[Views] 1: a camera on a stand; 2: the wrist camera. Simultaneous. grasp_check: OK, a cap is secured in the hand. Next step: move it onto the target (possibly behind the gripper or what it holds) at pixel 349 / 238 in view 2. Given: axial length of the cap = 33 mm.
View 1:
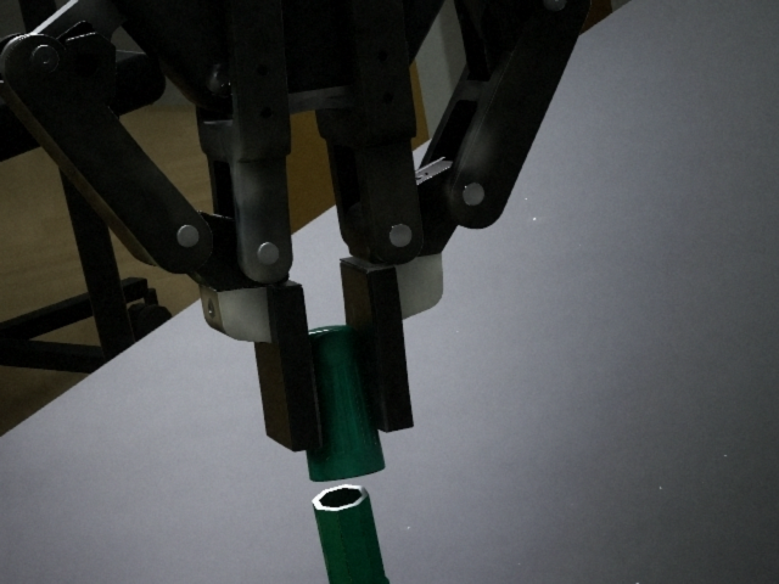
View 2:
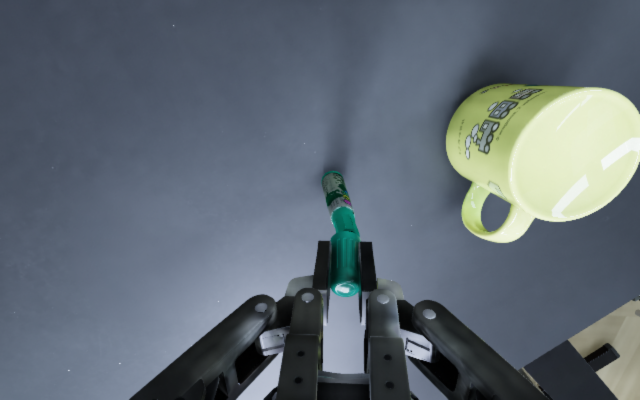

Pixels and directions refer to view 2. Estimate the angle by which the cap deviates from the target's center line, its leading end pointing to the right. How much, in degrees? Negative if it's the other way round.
+10.1
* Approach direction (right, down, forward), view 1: [0.18, 0.93, 0.34]
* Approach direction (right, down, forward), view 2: [-0.05, -0.34, 0.94]
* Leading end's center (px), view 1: [347, 474]
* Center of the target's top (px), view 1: [340, 497]
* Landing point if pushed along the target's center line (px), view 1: [351, 494]
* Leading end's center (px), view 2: [345, 242]

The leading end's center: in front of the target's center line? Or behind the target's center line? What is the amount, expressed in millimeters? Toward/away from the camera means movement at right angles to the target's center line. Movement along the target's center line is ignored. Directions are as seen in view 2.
In front, 0.9 mm
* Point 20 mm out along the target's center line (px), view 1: [323, 416]

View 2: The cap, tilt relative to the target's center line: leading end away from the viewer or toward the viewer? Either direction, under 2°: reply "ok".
Toward

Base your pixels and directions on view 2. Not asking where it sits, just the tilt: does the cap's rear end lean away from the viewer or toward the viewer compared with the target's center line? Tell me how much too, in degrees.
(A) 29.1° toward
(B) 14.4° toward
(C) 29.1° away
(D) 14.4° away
D
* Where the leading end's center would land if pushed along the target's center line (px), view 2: [344, 238]

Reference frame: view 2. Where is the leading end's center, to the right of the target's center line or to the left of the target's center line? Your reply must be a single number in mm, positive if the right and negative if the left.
-2.4

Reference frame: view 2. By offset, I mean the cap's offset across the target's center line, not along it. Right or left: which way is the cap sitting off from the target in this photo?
left
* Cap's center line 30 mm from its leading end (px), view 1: [325, 342]
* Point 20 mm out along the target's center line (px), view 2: [353, 255]
